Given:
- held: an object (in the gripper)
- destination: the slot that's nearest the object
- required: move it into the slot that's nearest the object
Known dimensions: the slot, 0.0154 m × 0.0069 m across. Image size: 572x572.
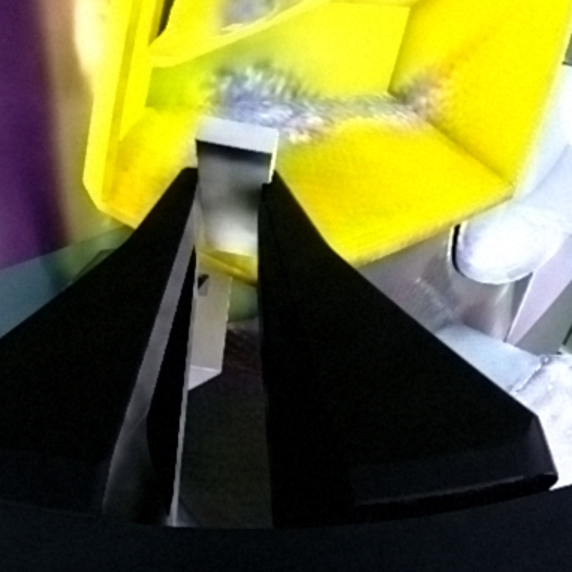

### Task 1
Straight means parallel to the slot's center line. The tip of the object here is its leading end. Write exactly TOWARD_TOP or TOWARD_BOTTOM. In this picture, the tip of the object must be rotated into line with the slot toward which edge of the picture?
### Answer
TOWARD_BOTTOM
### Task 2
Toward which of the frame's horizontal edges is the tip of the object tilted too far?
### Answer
Toward the top edge
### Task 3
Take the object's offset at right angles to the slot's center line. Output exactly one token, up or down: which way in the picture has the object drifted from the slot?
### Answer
up
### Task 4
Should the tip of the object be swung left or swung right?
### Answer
It should be swung left.
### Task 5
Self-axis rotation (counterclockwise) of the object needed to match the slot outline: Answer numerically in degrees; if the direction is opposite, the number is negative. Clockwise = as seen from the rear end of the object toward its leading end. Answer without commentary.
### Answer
5
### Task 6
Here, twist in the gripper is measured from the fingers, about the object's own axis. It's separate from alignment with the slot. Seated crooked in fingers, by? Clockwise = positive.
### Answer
+10°
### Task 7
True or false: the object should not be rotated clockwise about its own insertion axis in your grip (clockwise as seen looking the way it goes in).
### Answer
True
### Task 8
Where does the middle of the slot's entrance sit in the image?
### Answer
[181, 280]
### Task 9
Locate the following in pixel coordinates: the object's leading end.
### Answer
[233, 244]
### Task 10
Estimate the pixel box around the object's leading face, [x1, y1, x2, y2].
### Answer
[204, 230, 261, 257]
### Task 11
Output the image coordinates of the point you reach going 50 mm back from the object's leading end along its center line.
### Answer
[237, 148]
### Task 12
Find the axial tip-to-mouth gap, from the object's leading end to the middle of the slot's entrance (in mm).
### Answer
28.0 mm
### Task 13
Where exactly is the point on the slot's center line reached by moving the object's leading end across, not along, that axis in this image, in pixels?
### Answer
[205, 246]
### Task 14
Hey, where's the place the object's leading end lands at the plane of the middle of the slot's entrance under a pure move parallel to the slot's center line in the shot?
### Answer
[206, 278]
